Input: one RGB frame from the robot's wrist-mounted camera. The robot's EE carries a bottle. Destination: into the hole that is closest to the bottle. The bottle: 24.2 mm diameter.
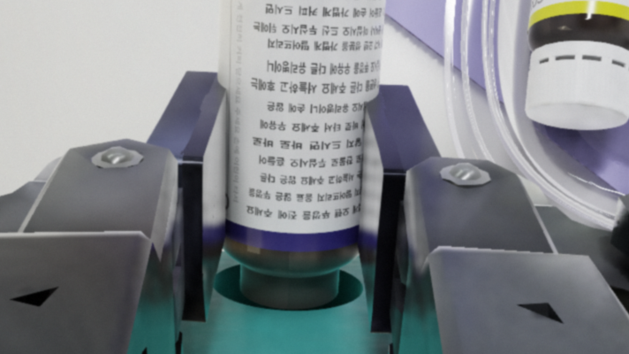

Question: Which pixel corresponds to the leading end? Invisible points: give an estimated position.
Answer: (289, 287)
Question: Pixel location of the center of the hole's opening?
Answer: (287, 283)
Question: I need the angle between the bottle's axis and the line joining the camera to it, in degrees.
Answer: 66
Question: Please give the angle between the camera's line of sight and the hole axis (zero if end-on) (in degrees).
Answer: 71
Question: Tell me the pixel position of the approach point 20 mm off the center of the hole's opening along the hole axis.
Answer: (293, 167)
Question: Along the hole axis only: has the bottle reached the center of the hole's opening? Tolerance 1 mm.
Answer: Yes
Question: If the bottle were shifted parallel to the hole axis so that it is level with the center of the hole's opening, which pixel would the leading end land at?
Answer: (288, 292)
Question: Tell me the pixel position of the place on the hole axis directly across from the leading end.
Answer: (288, 278)
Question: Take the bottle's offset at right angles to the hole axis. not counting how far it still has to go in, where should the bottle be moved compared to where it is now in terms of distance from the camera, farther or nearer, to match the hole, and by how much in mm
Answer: farther, 5 mm
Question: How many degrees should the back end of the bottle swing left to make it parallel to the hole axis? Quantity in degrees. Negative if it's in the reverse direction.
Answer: 0
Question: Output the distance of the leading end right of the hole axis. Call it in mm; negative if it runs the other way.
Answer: 0
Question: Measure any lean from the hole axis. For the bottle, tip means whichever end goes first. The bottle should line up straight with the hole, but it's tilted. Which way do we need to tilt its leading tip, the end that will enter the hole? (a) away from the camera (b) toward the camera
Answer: b
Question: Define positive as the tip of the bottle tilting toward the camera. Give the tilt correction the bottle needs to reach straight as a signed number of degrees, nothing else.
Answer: 5
